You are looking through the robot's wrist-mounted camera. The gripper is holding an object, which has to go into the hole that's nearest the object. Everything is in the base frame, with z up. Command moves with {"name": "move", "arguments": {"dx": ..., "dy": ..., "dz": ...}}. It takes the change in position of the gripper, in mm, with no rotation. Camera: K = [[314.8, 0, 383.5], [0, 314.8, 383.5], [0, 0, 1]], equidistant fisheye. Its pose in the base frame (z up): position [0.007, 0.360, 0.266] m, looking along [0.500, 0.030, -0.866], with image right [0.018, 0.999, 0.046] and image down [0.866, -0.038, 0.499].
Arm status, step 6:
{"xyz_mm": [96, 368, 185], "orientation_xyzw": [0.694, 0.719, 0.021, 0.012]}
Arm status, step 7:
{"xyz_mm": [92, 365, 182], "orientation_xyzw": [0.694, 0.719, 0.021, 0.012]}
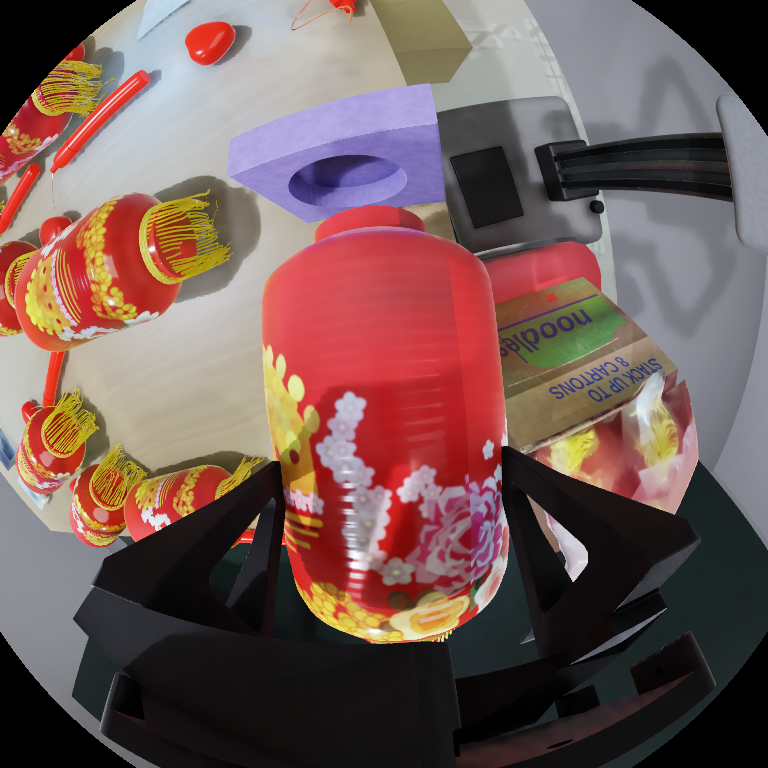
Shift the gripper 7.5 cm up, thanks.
{"name": "move", "arguments": {"dx": 0, "dy": 0, "dz": 75}}
